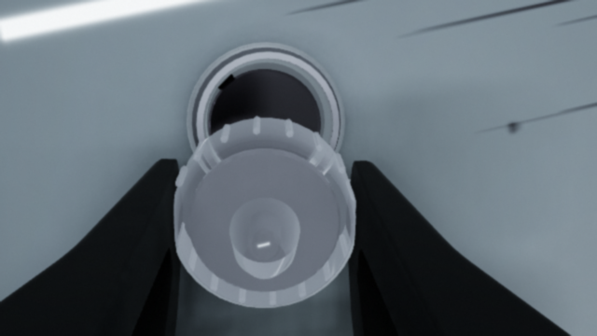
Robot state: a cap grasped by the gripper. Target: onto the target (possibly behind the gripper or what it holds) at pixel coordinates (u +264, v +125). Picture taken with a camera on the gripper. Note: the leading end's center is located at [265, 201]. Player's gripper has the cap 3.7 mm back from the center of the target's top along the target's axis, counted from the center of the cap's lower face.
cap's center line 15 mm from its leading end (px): [264, 235]
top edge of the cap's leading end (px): [264, 114]
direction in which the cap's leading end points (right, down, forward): [-0.05, -0.30, 0.95]
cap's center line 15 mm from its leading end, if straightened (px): [270, 218]

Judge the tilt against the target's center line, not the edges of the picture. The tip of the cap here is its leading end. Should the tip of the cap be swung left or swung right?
It should be swung left.

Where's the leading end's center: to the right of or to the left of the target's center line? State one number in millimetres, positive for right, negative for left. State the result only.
-0.2

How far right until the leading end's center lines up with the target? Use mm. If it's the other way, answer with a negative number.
0.2

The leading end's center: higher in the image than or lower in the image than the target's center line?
lower

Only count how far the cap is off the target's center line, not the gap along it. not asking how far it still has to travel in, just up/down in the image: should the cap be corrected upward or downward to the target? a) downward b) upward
b

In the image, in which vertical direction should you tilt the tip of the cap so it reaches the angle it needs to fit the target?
Down
